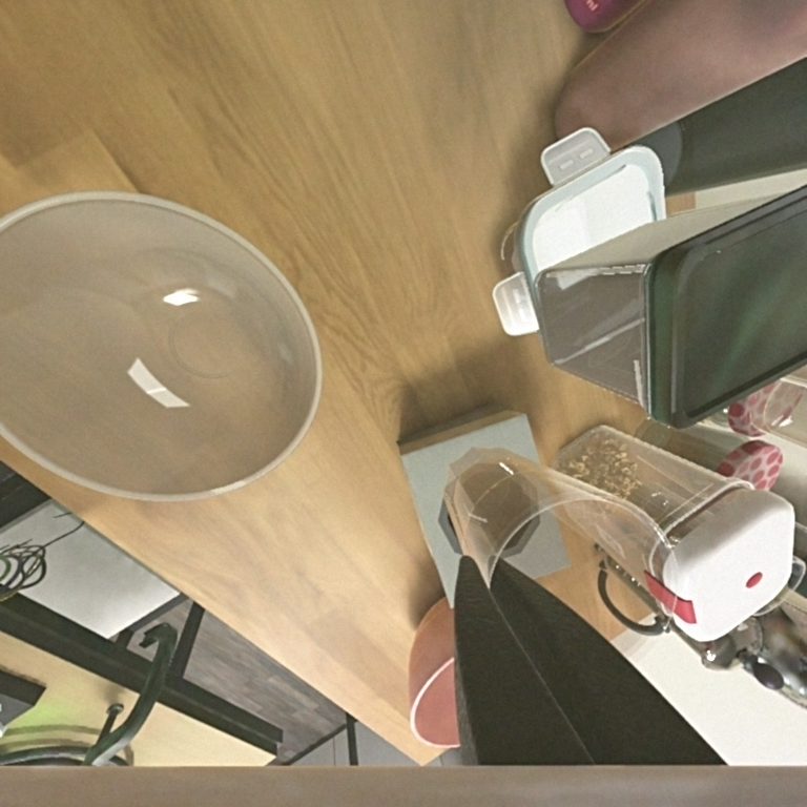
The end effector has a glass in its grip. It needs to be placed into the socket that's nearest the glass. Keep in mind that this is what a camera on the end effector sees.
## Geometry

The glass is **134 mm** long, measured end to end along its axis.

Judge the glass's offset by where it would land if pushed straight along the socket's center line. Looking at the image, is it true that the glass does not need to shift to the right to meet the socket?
No

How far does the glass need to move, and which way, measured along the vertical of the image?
27.5 mm toward the bottom

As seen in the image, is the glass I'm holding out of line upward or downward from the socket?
upward
